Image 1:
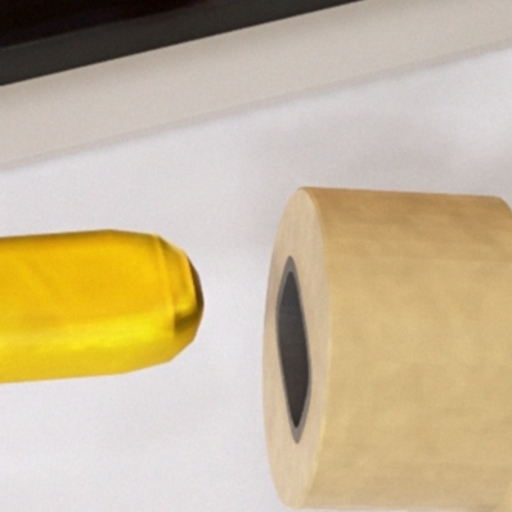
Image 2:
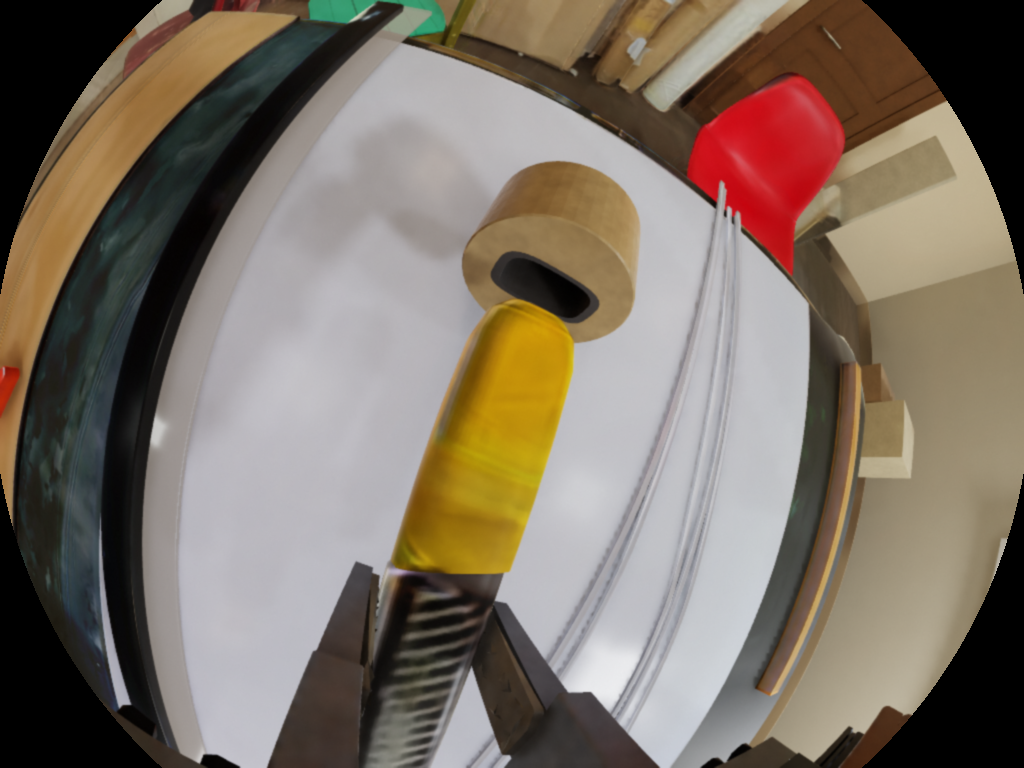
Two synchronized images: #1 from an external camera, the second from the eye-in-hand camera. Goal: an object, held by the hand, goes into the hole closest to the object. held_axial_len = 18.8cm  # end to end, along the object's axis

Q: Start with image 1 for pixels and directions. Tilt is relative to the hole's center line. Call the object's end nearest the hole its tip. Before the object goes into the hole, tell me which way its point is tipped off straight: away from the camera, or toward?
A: Toward
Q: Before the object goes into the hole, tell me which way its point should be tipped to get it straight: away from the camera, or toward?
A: Away
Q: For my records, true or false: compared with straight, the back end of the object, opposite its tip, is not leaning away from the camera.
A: False
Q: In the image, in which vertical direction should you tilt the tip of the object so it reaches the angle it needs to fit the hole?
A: Down
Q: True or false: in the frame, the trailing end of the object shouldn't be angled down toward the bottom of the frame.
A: True
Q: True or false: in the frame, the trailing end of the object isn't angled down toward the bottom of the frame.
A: False
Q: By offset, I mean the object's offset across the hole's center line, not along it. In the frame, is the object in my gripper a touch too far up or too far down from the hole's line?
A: up
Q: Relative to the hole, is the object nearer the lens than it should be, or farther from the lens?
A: Nearer
